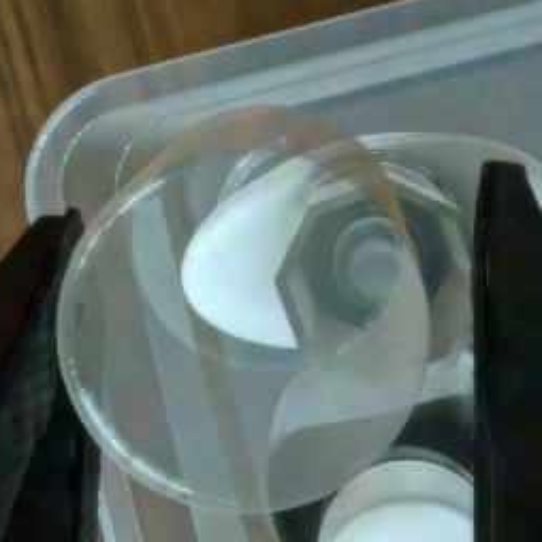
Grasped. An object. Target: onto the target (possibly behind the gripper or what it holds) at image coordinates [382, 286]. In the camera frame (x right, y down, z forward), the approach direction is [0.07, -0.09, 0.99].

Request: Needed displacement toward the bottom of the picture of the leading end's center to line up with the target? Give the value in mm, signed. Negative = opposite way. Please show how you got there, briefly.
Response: Leading end at [266, 240], target at [382, 286]
Gap along the axis ≈ 4.6 mm
Pushed straight on, it lands at [269, 237]
Its miss has a component of 48.5 px toward the top of the picture
Scale that way ≈ 8.28 px/mm
Offset = 48.5 / 8.28 = 5.9 mm
Final answer: 5.9
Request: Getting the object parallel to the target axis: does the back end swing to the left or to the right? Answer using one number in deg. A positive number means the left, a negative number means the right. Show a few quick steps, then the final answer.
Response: Leading end at [266, 240]
30 mm back along its center line: [252, 295]
If it were straight, that would be at [248, 272]
The difference has a component of 3.5 px to the right
At about 10.88 px/mm, that's 3.5 / 10.88 = 0.3 mm
Its back end leans asin(0.3 / 30) = 1° that way, so its leading end points to the left
Final answer: 1
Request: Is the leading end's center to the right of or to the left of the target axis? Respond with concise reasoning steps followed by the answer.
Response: Leading end at [266, 240], target at [382, 286]
Gap along the axis ≈ 4.6 mm
Pushed straight on, it lands at [269, 237]
Its miss has a component of 113.9 px to the left
Scale that way ≈ 8.35 px/mm
Offset = 113.9 / 8.35 = 13.6 mm
Final answer: left
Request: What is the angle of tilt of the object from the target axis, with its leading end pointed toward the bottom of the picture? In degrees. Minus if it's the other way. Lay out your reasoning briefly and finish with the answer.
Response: Leading end at [266, 240]
30 mm back along its center line: [252, 295]
If it were straight, that would be at [248, 272]
The difference has a component of 22.6 px toward the bottom of the picture
At about 10.81 px/mm, that's 22.6 / 10.81 = 2.1 mm
Its back end leans asin(2.1 / 30) = 4° that way, so its leading end points toward the top of the picture
Final answer: -4
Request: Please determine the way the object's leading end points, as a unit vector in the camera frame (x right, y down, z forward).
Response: [0.06, -0.16, 0.99]
